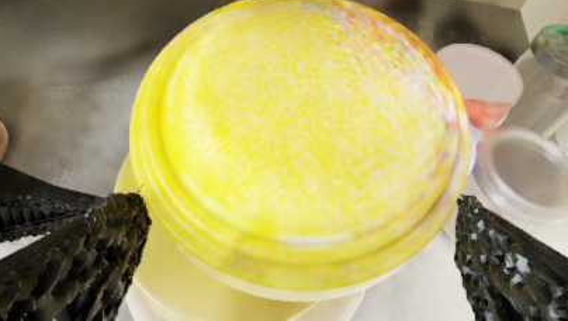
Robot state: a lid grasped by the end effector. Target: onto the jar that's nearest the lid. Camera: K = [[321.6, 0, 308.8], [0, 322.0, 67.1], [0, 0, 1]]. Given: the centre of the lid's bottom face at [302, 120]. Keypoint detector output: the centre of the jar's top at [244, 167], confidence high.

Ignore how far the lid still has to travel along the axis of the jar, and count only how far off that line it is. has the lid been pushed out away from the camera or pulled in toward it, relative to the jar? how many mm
pushed out away from the camera, 6.4 mm

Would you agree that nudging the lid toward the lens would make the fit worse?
No

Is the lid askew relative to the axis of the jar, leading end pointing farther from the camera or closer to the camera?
Farther

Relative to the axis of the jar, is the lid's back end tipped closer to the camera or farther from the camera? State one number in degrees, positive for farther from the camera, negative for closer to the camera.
-3.7
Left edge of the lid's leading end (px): [146, 133]
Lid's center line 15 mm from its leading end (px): [304, 99]
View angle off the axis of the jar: 27.0 deg
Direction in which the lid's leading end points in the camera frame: [-0.07, 0.64, 0.77]
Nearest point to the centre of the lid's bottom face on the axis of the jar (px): [238, 140]
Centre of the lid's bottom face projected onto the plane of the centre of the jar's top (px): [300, 148]
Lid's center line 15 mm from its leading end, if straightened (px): [303, 96]
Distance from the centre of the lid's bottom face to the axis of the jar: 26.0 mm
